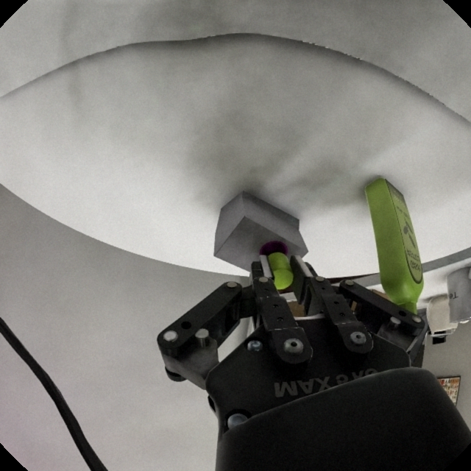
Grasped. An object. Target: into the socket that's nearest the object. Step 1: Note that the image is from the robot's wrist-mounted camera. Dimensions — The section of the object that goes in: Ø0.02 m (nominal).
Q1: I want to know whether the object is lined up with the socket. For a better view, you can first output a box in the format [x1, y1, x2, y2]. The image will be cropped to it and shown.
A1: [220, 220, 320, 320]
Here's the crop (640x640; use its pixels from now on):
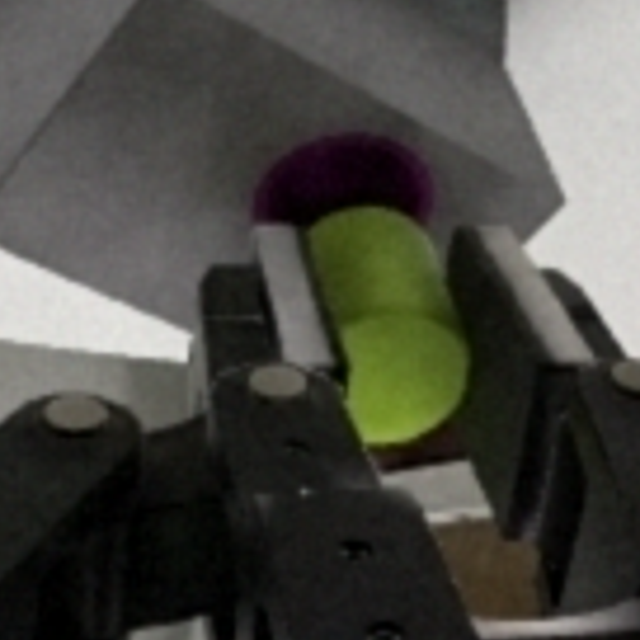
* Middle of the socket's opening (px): (343, 206)
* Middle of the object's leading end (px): (360, 272)
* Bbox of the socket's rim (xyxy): [264, 143, 421, 265]
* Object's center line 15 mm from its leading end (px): (380, 338)
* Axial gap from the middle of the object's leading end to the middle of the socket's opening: 10.8 mm
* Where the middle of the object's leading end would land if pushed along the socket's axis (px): (346, 217)
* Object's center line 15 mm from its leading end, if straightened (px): (381, 356)
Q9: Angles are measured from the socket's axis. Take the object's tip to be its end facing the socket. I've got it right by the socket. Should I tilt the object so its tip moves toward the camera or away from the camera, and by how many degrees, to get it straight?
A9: Tip toward the camera, 11°
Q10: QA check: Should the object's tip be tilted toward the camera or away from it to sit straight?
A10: The tip should be tilted 11° toward the camera.
